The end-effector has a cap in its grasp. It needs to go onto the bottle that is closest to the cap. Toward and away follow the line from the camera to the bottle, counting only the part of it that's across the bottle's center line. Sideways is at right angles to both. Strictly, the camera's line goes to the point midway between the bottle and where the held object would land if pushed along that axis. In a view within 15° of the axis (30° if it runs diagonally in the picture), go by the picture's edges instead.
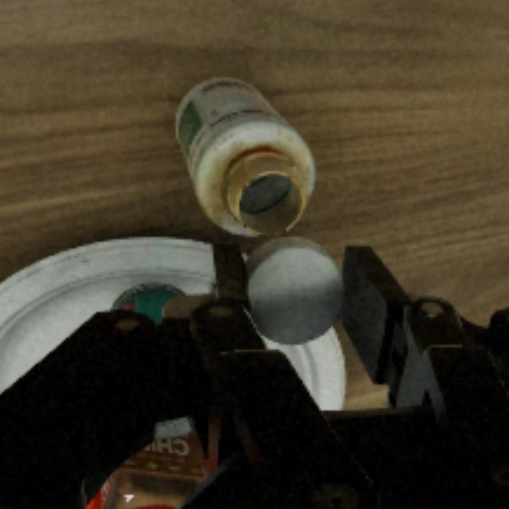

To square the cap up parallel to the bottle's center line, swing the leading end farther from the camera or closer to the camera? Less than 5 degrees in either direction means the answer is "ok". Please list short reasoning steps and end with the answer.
If it were straight, the cap would be seen about 34° from end-on
It's seen about 20° from end-on
Its rear end leans 34 - 20 = 14° closer to the camera, so its leading end points farther from the camera
Final answer: Closer
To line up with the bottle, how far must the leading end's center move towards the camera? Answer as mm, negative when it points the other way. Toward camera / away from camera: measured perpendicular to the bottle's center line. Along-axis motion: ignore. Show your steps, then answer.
Leading end at (287, 286), bottle at (271, 204)
Gap along the axis ≈ 31.7 mm
Pushed straight on, it lands at (262, 235)
Its miss has a component of 22.8 px farther from the camera
Scale that way ≈ 2.82 px/mm
Offset = 22.8 / 2.82 = 8.1 mm
Final answer: 8.1
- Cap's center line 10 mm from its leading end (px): (295, 296)
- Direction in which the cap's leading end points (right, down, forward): [-0.03, -0.15, 0.99]
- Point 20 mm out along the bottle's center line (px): (287, 232)
